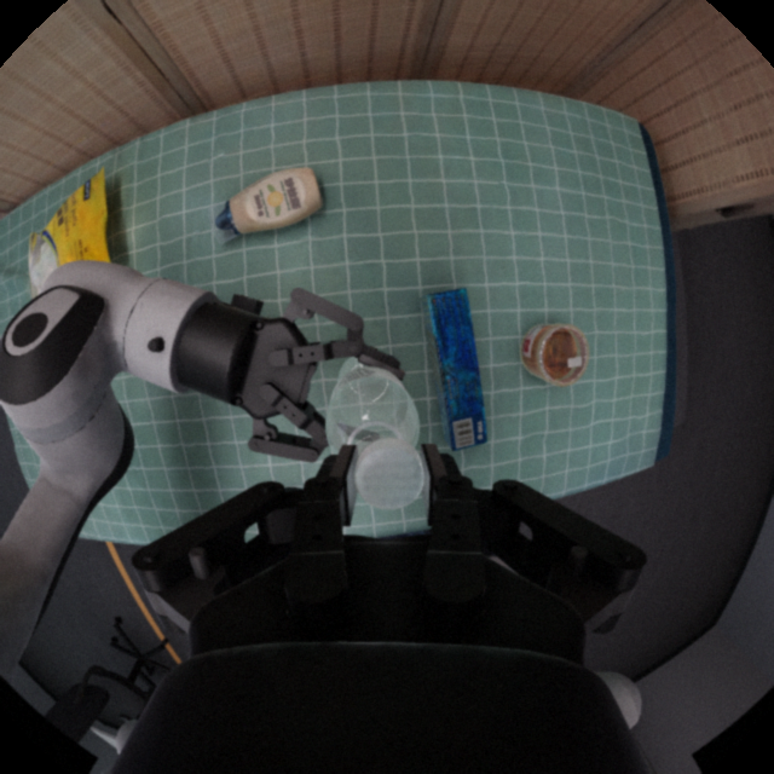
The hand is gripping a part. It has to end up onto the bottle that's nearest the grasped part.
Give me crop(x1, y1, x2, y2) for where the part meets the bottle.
crop(310, 370, 460, 520)
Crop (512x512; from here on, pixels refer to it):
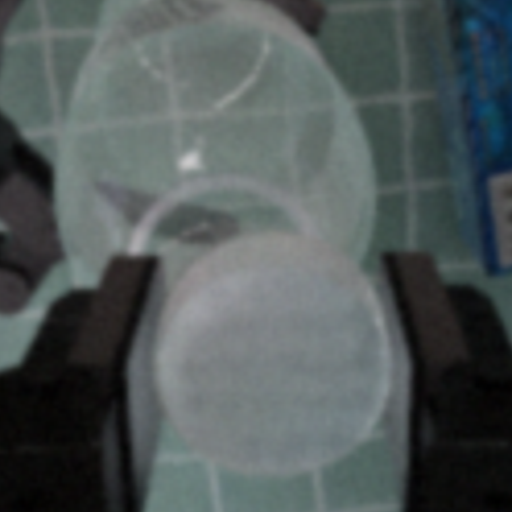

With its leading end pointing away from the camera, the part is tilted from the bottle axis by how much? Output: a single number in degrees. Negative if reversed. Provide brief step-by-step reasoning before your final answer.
Leading end at [271, 334]
10 mm back along its center line: [271, 366]
If it were straight, that would be at [278, 367]
The difference has a component of 1.8 px towards the camera
At about 6.91 px/mm, that's 1.8 / 6.91 = 0.3 mm
Its rear end leans asin(0.3 / 10) = 2° that way, so its leading end points away from the camera
=> 2

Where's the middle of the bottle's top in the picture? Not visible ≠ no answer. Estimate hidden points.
[231, 304]

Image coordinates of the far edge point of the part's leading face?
[286, 430]

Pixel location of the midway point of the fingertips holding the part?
[272, 338]

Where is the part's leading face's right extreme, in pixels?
[383, 318]

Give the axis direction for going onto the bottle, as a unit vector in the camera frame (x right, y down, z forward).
[-0.08, -0.20, 0.98]

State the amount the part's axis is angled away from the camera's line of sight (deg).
24 deg

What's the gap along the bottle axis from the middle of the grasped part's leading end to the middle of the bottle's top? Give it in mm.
11.0 mm

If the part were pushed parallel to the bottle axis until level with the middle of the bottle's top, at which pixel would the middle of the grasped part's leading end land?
[264, 301]
